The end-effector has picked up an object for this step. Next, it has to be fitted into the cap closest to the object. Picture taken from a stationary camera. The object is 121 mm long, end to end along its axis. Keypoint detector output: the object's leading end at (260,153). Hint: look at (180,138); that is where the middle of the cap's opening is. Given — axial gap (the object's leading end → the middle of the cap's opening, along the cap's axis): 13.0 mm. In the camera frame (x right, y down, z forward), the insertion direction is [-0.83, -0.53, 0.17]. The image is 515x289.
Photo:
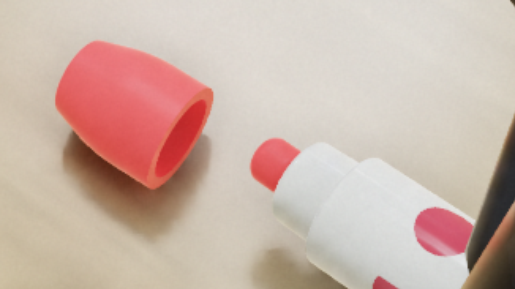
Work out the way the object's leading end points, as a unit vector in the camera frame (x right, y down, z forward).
[-0.75, -0.54, 0.37]
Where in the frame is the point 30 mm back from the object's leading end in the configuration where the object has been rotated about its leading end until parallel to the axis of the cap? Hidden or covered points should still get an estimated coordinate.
(443,265)
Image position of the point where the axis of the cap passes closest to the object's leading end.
(253,184)
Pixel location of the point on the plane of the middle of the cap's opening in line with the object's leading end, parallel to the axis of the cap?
(184,107)
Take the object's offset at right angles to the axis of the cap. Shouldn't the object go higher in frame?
No
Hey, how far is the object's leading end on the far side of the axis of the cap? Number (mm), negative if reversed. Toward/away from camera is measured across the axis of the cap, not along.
-7.5
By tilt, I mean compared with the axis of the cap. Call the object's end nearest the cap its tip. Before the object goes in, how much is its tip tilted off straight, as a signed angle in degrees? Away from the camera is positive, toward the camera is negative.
+12°
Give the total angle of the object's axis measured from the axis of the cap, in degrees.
13°
